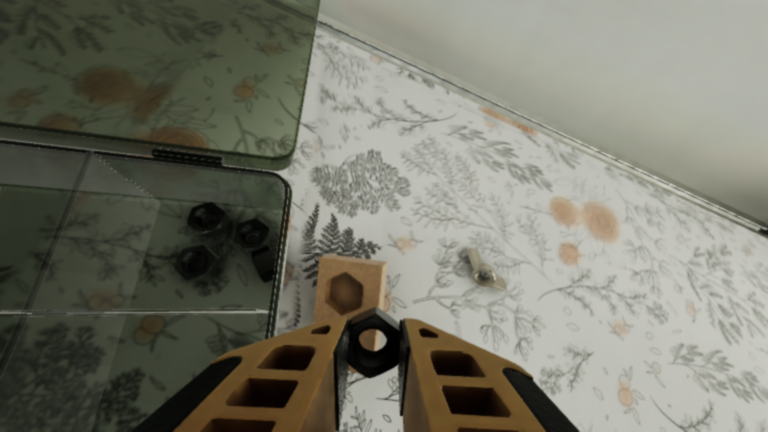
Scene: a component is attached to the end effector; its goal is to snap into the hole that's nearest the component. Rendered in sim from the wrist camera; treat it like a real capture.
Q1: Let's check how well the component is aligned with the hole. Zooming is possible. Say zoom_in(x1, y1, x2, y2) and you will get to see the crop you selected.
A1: zoom_in(280, 210, 480, 410)
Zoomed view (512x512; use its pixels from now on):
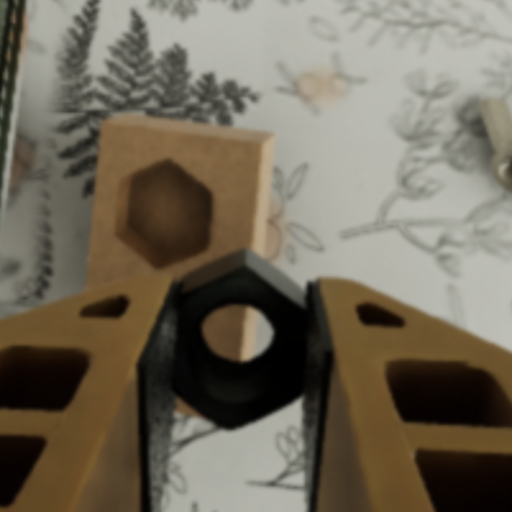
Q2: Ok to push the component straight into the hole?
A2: No. Swing the component's back end 12° left and 5° toward the bottom of the picture, pivoting on its leading end. Shift the component 24 mm left and 3 mm toward the top of the picture. Then push it straight in.
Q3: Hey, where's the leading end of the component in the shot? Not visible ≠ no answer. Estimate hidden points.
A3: (238, 319)
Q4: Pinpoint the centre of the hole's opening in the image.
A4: (163, 214)
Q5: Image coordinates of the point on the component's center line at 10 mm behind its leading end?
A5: (236, 348)
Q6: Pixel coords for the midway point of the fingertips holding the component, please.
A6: (240, 303)
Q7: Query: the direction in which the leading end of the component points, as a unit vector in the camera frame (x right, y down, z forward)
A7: [-0.01, 0.09, 1.00]
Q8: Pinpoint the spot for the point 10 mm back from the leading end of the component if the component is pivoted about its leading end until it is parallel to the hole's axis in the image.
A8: (220, 354)
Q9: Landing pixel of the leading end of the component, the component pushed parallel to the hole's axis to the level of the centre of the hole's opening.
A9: (282, 239)
